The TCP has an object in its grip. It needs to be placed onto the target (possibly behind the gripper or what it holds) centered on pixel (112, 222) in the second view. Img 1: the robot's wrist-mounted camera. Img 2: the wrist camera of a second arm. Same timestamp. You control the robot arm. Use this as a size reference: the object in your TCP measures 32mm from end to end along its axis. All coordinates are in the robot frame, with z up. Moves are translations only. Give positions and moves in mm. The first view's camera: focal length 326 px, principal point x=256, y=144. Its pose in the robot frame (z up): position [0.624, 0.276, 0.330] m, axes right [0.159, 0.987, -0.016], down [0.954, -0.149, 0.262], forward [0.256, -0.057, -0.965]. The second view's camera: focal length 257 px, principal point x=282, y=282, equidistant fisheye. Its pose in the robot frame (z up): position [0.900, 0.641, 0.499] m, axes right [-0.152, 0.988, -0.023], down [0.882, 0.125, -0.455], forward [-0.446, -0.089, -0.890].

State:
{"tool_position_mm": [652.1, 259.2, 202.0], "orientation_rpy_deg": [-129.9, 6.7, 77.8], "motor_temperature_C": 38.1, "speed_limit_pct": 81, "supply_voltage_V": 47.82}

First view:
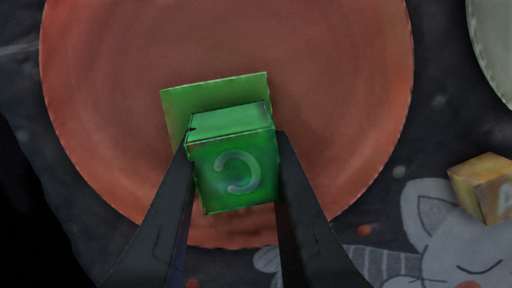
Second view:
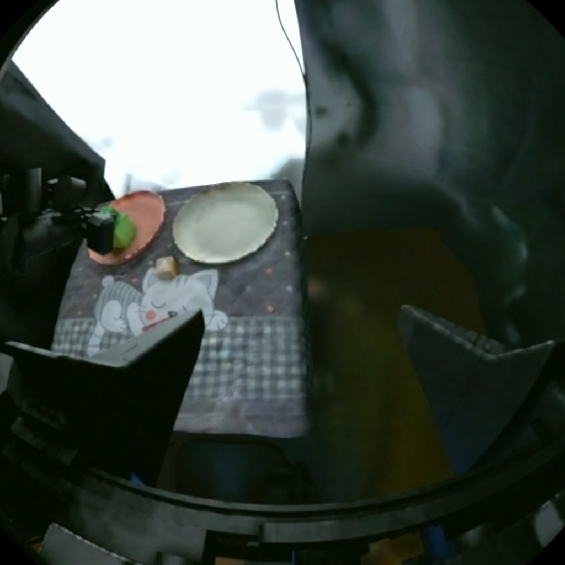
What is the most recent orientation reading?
[-129.9, 6.7, 77.8]
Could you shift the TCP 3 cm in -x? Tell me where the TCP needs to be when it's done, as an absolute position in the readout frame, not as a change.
[622.1, 259.2, 202.0]
